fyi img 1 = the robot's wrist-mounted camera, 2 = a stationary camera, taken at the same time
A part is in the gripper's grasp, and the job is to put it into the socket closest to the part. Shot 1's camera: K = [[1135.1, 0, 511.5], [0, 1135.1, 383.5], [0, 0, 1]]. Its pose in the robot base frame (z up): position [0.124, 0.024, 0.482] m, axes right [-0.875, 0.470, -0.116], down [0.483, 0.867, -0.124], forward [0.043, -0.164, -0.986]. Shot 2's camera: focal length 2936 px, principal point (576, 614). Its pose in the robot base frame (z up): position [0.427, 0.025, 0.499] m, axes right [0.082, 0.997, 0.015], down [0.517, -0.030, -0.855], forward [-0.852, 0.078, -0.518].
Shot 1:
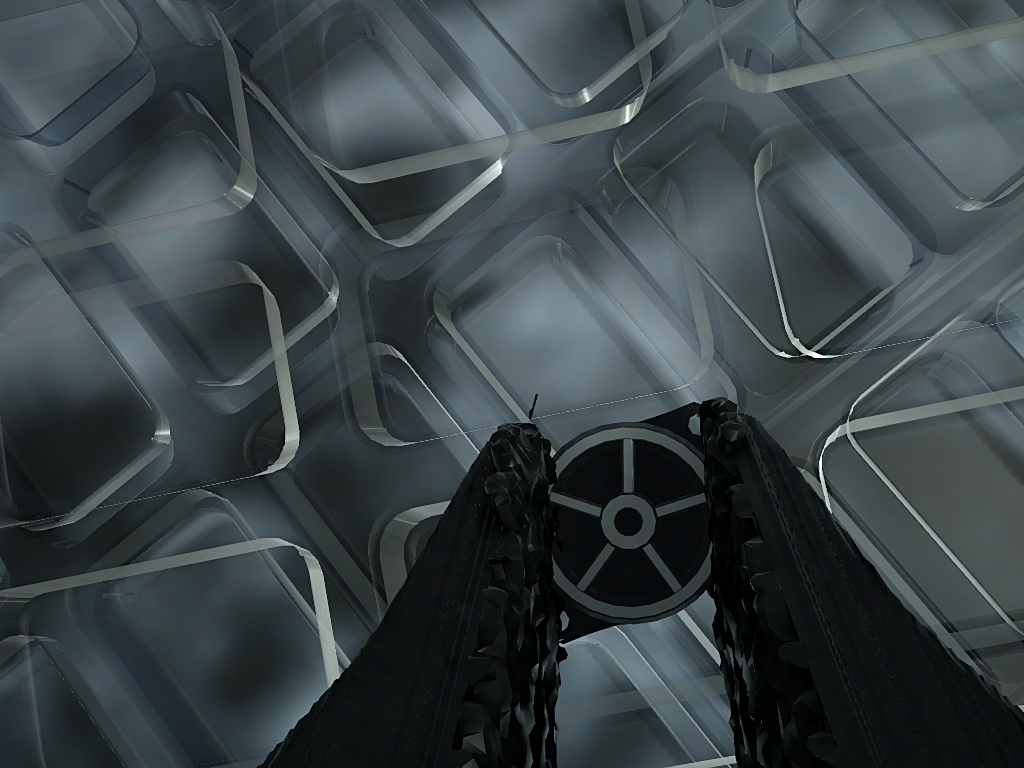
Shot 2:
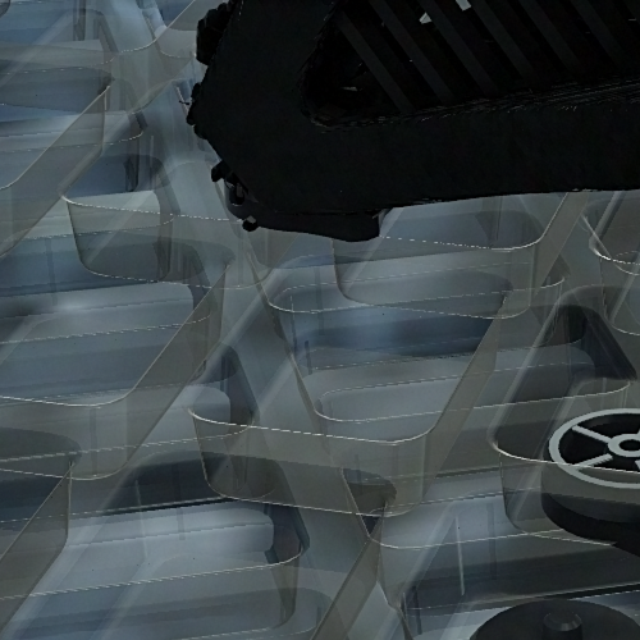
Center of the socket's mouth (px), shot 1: (574, 597)
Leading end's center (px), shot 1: (629, 522)
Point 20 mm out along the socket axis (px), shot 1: (560, 610)
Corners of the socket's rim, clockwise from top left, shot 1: (367, 514), (738, 439), (794, 685), (409, 755)
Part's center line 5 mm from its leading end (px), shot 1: (628, 521)
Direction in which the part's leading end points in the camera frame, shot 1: [0.12, 0.13, 0.98]
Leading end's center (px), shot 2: (311, 197)
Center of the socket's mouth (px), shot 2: (353, 343)
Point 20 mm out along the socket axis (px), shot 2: (348, 173)
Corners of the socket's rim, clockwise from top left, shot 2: (294, 253), (515, 277), (420, 443), (174, 414)
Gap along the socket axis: 13.3 mm
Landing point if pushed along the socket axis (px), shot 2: (315, 307)
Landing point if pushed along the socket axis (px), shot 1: (631, 522)
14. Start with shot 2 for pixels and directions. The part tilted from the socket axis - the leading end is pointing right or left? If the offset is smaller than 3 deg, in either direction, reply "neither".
neither
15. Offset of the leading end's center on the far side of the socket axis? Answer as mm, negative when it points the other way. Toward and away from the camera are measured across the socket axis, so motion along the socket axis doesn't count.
9.3
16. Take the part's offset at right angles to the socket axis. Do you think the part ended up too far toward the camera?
No
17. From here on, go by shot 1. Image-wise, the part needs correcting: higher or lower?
Lower
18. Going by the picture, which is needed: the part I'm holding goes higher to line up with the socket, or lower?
lower
